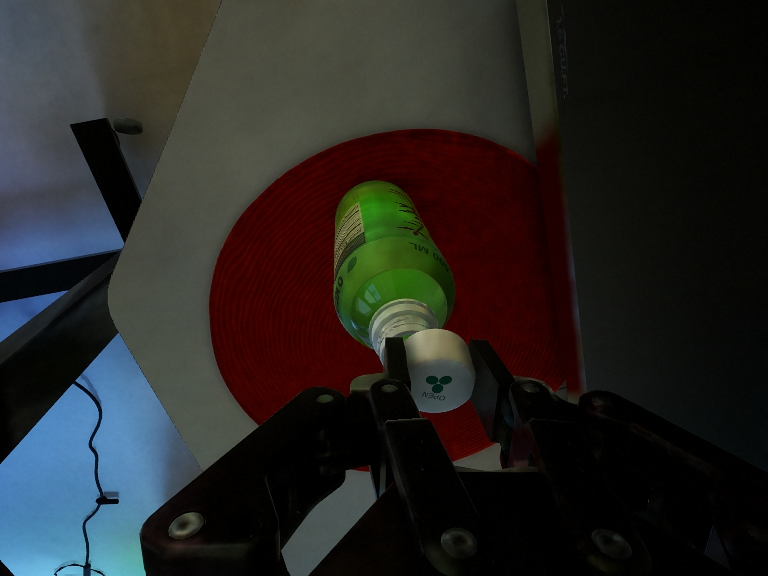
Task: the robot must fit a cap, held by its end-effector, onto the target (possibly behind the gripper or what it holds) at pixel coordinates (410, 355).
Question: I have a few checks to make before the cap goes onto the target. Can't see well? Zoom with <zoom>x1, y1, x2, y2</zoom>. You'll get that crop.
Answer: <zoom>350, 270, 530, 450</zoom>
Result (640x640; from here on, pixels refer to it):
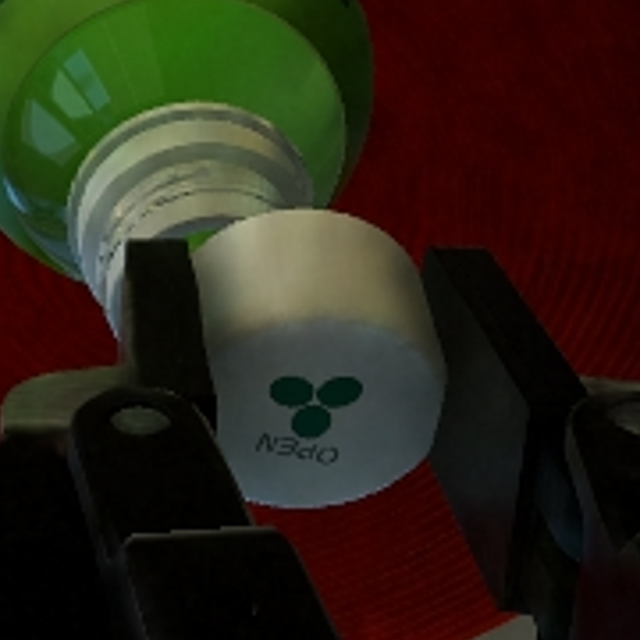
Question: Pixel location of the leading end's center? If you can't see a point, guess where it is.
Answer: (292, 307)
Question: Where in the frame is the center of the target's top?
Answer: (213, 304)
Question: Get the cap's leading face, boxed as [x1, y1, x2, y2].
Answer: [162, 203, 422, 402]
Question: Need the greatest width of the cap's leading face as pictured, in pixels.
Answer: 260
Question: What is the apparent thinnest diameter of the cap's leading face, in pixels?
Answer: 196
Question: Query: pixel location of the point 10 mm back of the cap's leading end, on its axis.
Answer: (303, 367)
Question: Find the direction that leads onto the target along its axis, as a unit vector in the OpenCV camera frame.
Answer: [-0.09, -0.43, 0.90]
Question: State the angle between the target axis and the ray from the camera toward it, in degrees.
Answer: 36
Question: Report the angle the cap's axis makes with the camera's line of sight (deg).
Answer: 42
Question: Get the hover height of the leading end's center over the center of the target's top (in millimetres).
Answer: 5.5
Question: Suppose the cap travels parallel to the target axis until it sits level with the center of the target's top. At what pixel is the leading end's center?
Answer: (283, 280)
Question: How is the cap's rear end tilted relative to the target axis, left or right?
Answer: Left
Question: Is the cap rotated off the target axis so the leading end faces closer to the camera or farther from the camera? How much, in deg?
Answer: 5° closer
